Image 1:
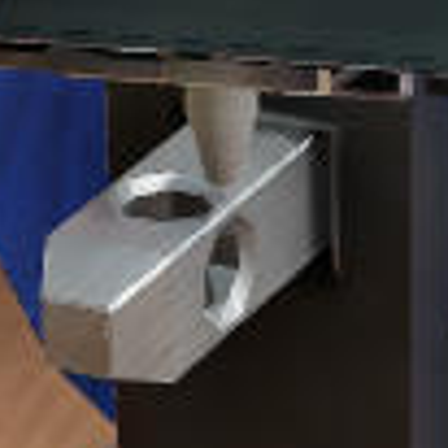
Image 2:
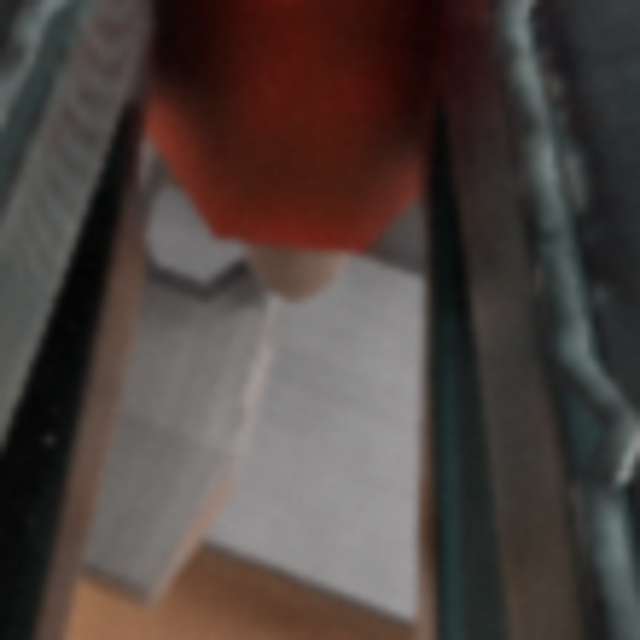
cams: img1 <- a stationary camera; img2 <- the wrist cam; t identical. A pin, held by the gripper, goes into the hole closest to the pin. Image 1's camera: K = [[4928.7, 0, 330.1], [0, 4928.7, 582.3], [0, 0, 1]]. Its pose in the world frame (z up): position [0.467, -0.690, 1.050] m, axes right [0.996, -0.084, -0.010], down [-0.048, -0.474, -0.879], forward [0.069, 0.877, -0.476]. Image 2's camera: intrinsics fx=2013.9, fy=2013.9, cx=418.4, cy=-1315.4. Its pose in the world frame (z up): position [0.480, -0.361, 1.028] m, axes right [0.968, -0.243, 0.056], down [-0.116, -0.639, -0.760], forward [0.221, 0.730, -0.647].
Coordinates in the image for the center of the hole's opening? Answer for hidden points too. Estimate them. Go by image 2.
x=202, y=192
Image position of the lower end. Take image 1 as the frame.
x=222, y=183
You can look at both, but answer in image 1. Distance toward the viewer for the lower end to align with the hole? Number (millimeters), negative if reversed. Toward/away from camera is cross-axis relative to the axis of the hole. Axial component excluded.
-5.3
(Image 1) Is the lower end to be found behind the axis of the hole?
no
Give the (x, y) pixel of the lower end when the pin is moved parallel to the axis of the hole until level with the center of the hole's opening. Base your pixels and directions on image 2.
x=293, y=291
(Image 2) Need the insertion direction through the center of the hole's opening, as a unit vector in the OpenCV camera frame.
[-0.06, 0.76, 0.65]
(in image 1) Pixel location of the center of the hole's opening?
x=167, y=197
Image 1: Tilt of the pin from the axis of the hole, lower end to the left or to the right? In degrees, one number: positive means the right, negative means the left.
-1
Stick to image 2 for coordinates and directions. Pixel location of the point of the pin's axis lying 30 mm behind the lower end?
x=309, y=29
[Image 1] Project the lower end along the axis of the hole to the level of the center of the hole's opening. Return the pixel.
x=222, y=223
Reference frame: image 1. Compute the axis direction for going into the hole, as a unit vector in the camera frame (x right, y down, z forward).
[0.01, 0.88, 0.48]
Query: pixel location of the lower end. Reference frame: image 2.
x=294, y=275
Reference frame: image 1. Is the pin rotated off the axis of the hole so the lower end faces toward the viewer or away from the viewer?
toward
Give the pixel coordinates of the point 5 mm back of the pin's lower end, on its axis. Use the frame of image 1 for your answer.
x=222, y=122
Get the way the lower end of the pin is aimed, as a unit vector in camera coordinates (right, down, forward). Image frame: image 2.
[-0.06, 0.82, 0.57]
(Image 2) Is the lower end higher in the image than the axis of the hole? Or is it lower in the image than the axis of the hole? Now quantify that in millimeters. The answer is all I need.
lower, 4.3 mm
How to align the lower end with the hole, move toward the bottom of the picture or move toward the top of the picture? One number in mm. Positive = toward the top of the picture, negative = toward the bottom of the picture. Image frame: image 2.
4.3
